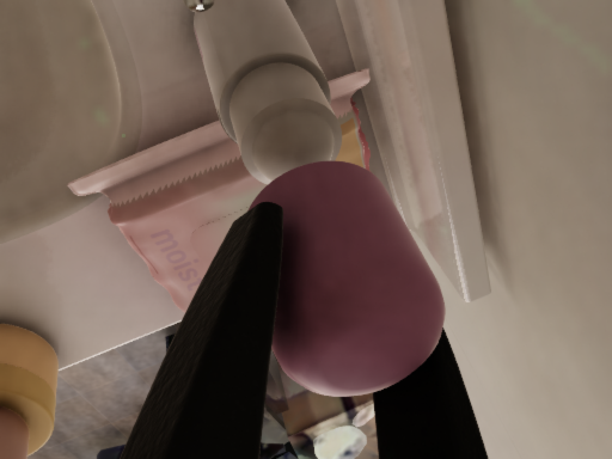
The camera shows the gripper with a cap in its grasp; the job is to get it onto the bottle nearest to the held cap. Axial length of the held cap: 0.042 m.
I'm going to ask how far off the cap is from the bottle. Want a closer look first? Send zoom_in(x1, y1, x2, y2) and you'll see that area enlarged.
zoom_in(170, 40, 490, 360)
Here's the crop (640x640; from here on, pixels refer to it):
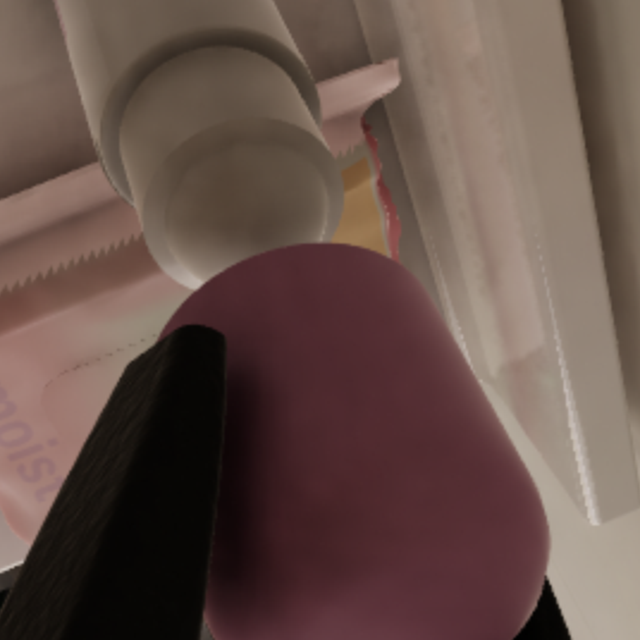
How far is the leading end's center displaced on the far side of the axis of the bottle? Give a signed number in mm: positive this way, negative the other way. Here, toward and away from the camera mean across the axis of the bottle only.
-3.2
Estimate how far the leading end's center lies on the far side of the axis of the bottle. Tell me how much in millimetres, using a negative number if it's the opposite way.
-3.2
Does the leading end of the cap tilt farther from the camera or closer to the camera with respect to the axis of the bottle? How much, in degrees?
0°
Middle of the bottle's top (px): [262, 253]
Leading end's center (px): [295, 369]
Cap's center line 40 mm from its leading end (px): [399, 624]
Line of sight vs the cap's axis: 42°
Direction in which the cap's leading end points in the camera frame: [-0.24, -0.62, 0.75]
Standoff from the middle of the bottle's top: 28.7 mm
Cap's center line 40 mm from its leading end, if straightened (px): [397, 626]
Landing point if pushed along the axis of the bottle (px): [244, 240]
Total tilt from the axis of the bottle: 1°
